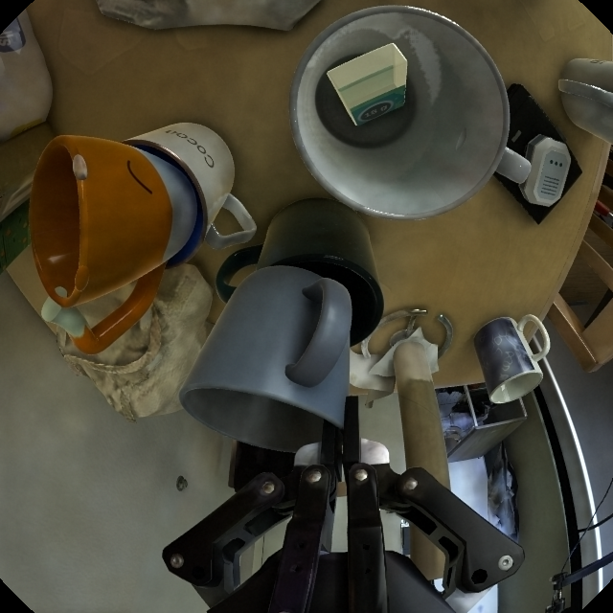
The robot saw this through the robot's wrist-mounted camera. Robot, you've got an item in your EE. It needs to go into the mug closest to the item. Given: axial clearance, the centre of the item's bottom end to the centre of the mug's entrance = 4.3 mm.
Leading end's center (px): (291, 309)
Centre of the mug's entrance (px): (315, 313)
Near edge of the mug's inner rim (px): (321, 261)
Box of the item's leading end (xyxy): [237, 265, 347, 344]
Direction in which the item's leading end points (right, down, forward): [0.16, -0.71, 0.68]
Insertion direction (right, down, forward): [0.05, -0.70, 0.71]
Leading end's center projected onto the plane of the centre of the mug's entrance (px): (291, 305)
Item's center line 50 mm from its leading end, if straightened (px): (283, 372)
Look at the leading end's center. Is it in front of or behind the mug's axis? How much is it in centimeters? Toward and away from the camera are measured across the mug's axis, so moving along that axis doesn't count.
In front, 0.6 cm
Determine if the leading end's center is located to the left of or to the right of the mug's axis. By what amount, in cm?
Left, 1.7 cm
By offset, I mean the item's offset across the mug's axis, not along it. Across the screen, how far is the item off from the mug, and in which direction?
17 mm to the left
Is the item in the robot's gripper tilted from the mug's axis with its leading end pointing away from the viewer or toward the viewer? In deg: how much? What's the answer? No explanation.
Toward, 2°
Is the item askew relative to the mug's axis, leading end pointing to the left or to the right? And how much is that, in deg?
Right, 6°
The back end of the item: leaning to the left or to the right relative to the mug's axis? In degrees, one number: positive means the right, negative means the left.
-6
